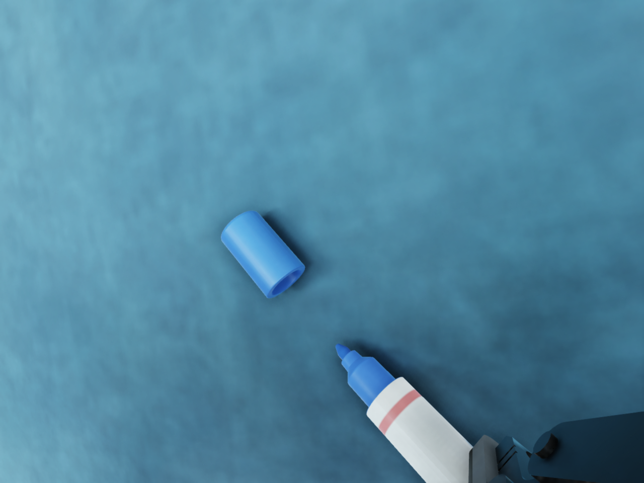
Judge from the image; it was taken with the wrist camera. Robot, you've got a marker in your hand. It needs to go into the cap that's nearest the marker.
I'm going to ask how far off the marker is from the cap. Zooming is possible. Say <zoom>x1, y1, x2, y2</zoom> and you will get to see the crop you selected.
<zoom>240, 230, 430, 420</zoom>
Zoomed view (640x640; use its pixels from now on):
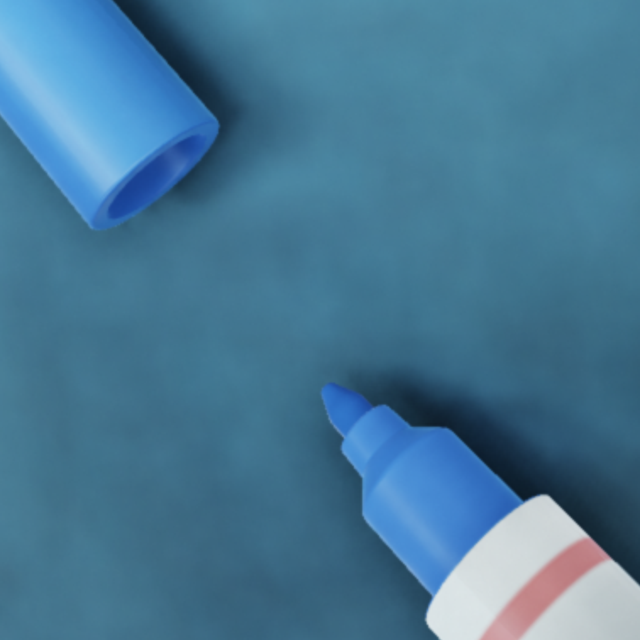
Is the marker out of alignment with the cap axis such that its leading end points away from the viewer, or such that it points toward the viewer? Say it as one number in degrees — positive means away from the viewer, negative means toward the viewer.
+18
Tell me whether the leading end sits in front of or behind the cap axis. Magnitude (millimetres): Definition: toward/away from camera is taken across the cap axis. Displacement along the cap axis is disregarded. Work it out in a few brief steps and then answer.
Leading end at (325, 386), cap at (157, 176)
Gap along the axis ≈ 30.1 mm
Pushed straight in, it lands at (158, 187)
Its miss has a component of 8.9 px away from the viewer
Scale that way ≈ 2.02 px/mm
Offset = 8.9 / 2.02 = 4.4 mm
=> behind, 4.4 mm
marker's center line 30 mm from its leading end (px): (519, 592)
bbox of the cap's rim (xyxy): [108, 135, 203, 217]
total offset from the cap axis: 4.5 mm
